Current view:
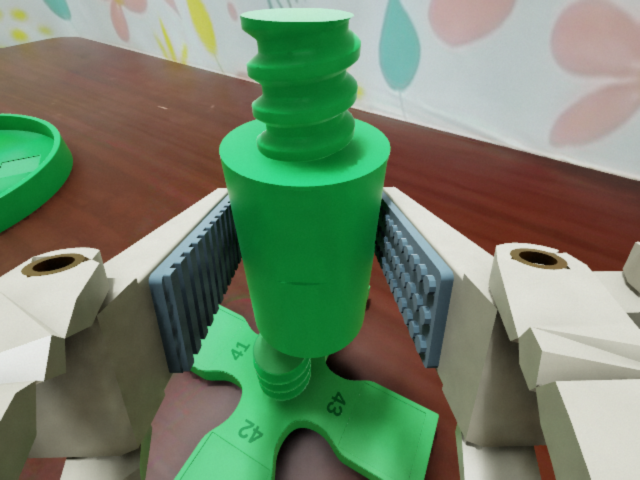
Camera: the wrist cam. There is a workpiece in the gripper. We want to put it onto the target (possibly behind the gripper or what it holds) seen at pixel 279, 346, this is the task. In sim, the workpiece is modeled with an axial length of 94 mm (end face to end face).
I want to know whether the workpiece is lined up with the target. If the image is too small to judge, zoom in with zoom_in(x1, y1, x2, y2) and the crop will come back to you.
zoom_in(110, 70, 460, 420)
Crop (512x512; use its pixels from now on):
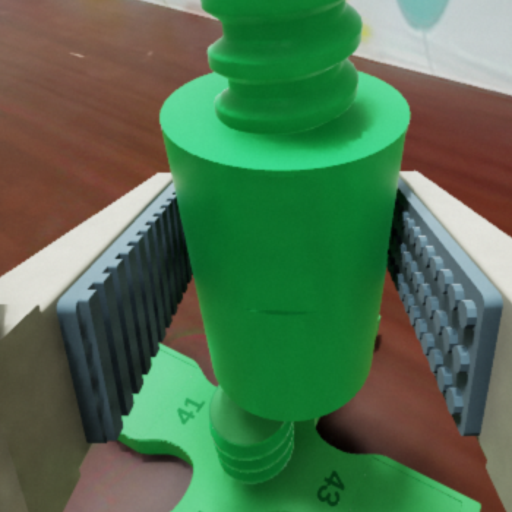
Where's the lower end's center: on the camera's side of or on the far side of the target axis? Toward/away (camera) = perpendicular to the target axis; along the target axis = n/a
Far side
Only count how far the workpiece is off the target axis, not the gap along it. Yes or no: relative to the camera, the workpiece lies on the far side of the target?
Yes
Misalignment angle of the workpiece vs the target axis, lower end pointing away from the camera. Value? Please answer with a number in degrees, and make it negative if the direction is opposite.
-4
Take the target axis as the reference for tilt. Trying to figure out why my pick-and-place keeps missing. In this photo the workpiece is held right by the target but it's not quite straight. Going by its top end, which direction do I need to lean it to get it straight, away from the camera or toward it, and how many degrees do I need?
Toward the camera, 4°
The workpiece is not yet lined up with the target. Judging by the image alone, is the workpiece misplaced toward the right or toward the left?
Toward the right
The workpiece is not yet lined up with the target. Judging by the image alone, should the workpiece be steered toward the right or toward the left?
Toward the left
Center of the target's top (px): (248, 405)
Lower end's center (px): (292, 347)
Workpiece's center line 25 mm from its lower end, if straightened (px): (290, 284)
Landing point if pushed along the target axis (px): (293, 375)
